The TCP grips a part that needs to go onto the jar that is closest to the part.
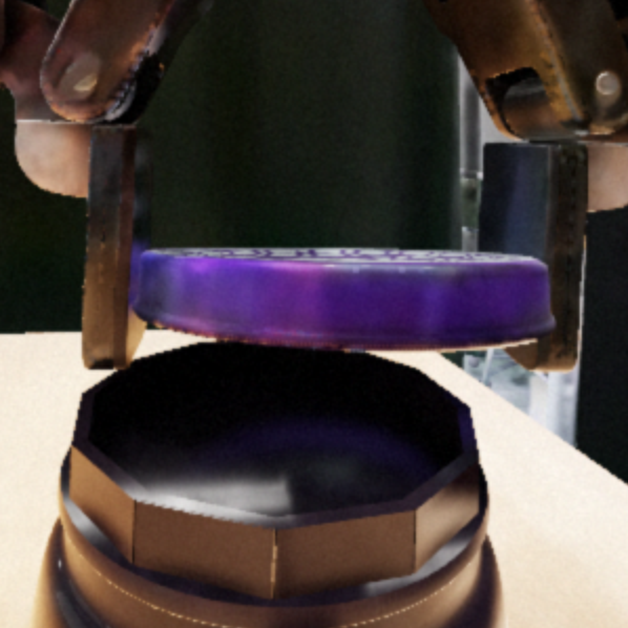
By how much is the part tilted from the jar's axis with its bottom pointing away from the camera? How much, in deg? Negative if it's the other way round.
-7
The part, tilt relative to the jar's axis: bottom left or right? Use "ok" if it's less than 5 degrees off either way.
ok
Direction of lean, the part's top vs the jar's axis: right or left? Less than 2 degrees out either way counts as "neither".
neither
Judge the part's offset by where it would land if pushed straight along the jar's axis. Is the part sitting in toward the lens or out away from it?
out
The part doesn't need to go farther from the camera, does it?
No, it doesn't.
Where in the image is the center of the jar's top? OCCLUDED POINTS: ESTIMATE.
(275, 399)
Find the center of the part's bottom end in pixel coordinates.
(334, 310)
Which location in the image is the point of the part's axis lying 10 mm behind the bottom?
(335, 251)
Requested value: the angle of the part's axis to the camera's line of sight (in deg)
83
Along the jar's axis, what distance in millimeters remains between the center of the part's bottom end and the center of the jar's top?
11.7 mm
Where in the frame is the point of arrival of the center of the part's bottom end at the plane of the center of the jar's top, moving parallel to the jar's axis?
(332, 378)
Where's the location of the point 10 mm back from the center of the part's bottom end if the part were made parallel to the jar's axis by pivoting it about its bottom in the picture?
(336, 251)
